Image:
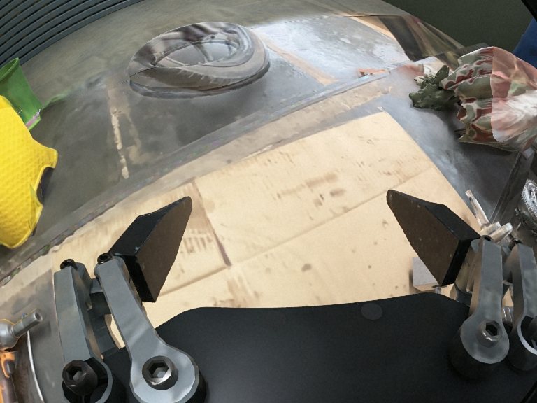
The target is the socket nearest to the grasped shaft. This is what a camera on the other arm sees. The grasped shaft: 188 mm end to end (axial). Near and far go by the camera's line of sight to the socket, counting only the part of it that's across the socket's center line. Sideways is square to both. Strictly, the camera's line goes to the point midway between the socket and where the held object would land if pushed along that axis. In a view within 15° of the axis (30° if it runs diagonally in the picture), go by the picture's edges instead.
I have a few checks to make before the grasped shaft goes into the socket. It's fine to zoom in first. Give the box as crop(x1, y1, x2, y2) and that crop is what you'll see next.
crop(370, 230, 470, 330)
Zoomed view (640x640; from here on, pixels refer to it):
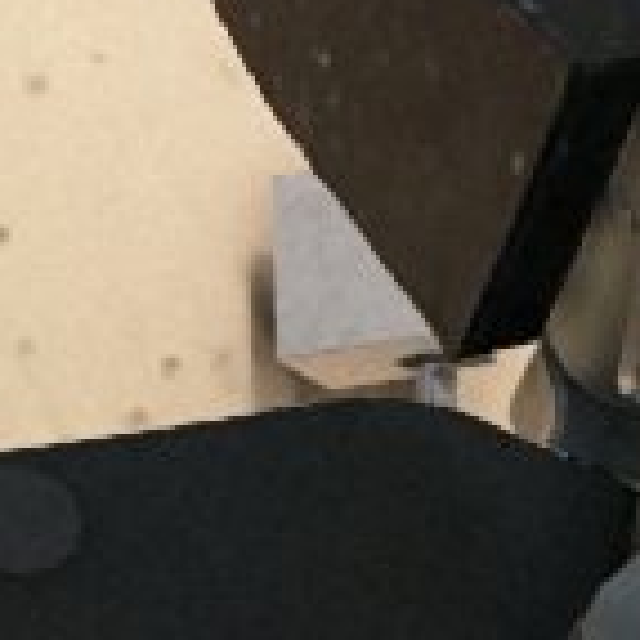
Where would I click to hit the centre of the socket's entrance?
(430, 360)
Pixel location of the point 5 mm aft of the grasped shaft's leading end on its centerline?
(438, 390)
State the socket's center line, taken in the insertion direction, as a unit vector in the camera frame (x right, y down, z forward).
[0.17, -0.86, 0.49]
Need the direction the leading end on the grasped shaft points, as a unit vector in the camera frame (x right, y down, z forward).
[0.18, -0.85, 0.50]
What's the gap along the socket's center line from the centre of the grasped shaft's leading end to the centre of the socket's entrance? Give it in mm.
1.6 mm
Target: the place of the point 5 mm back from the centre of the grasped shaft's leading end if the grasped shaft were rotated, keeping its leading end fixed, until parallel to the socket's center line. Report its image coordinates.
(438, 390)
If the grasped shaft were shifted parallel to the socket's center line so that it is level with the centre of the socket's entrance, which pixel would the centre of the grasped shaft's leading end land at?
(437, 360)
